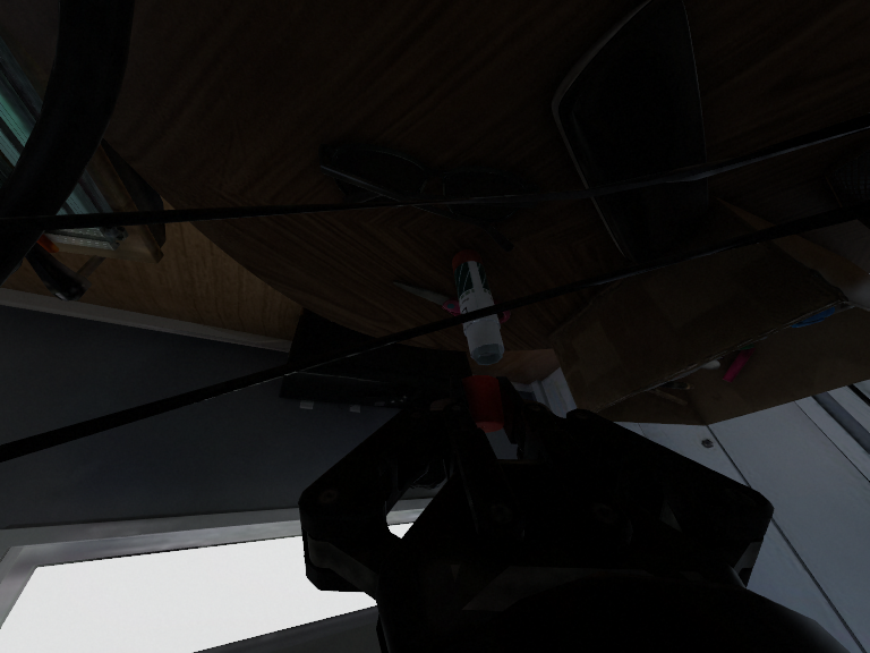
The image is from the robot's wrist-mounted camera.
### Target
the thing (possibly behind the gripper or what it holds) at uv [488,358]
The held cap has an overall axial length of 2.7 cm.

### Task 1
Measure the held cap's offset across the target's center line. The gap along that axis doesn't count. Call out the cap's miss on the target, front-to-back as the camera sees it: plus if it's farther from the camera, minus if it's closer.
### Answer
-3.5 mm
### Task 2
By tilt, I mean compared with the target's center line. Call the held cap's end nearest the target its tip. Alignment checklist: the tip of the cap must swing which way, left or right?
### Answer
left
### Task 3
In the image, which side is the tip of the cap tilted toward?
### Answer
Right
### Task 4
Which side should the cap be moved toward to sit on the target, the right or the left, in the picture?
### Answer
right
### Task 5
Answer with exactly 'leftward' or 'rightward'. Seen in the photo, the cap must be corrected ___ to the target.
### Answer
rightward
